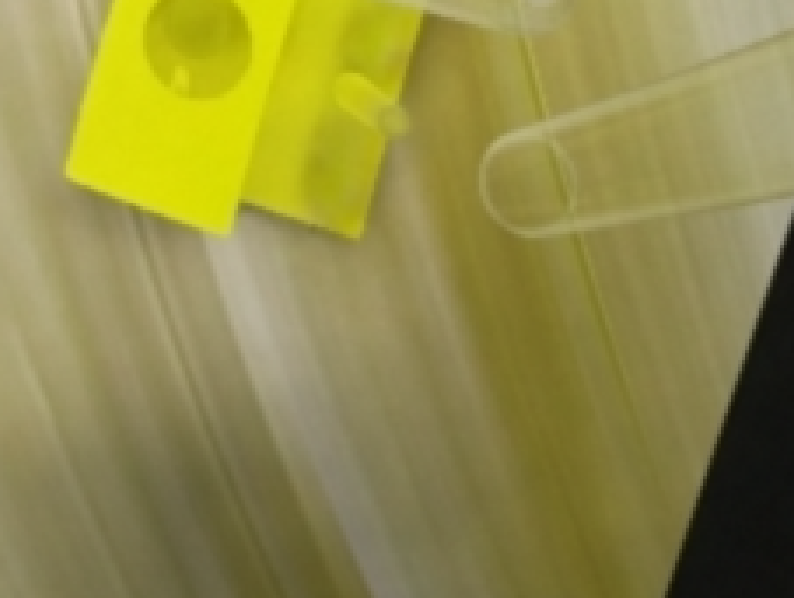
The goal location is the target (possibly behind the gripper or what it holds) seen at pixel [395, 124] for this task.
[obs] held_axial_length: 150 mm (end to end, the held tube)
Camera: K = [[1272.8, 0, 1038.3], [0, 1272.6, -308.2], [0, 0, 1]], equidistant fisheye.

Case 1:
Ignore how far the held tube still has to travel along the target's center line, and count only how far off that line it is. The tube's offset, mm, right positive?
4 mm
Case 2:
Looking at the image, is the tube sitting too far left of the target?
No
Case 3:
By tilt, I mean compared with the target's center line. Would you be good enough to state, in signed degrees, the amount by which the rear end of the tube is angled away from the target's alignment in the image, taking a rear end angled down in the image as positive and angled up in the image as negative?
-13°
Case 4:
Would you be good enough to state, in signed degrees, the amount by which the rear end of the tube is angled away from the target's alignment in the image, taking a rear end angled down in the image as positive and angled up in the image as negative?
-13°
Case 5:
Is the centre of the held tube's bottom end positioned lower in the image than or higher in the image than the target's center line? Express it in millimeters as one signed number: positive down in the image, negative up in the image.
-2
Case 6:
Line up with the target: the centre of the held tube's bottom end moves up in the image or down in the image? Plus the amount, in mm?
Down, 2 mm
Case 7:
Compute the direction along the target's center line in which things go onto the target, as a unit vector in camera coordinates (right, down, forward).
[-0.62, 0.20, 0.76]
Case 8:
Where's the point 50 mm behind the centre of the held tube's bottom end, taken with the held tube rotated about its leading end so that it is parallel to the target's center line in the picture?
(660,254)
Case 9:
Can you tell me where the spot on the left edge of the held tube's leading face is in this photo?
(478,182)
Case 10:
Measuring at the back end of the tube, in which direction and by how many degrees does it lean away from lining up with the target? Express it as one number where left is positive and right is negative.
-5°
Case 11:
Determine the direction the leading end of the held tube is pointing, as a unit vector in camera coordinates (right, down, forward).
[-0.67, 0.40, 0.62]
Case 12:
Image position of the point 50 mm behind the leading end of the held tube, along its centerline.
(696,141)
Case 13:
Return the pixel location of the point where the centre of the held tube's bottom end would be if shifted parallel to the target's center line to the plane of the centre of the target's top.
(416,117)
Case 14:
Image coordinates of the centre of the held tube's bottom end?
(529,183)
